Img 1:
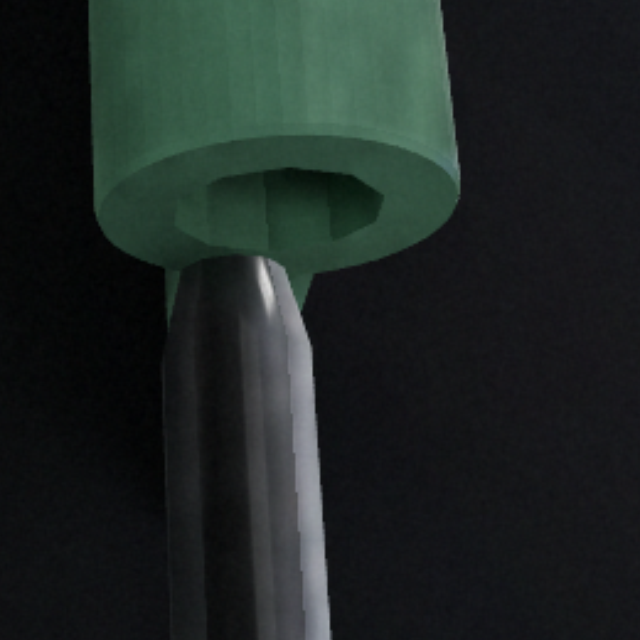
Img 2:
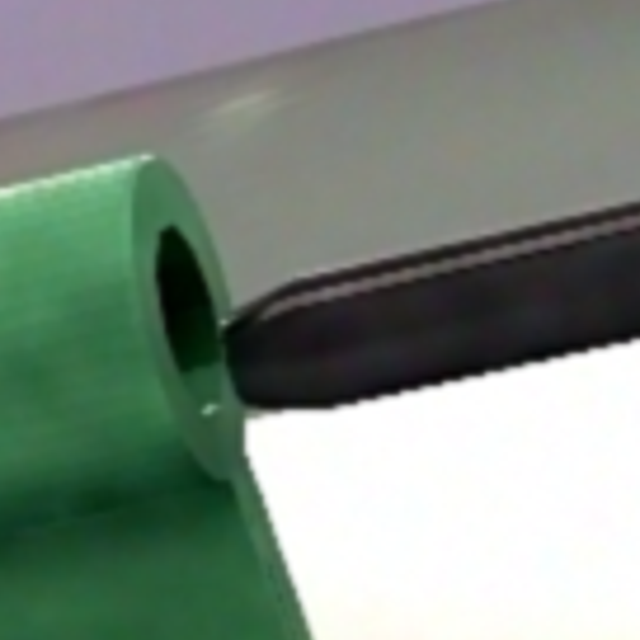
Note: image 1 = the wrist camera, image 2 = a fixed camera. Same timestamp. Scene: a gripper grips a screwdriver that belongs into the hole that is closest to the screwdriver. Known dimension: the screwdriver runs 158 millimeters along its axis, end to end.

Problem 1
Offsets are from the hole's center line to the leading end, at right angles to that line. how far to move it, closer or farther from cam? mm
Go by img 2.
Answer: farther, 1.5 mm

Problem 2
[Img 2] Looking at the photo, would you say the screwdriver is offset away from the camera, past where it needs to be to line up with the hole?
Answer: No

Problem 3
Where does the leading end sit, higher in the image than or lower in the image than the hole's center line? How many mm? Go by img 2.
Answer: 3.0 mm lower

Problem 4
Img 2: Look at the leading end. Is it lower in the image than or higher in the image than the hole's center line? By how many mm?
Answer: 3.0 mm lower
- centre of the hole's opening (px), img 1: (278, 211)
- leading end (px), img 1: (231, 274)
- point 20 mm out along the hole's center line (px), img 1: (303, 571)
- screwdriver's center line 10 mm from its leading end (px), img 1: (240, 449)
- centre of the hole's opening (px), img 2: (189, 319)
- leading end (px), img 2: (238, 359)
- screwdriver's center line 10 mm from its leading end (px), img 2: (396, 323)
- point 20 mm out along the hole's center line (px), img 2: (505, 245)
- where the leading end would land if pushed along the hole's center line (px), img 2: (194, 370)
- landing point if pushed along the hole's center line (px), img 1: (228, 227)
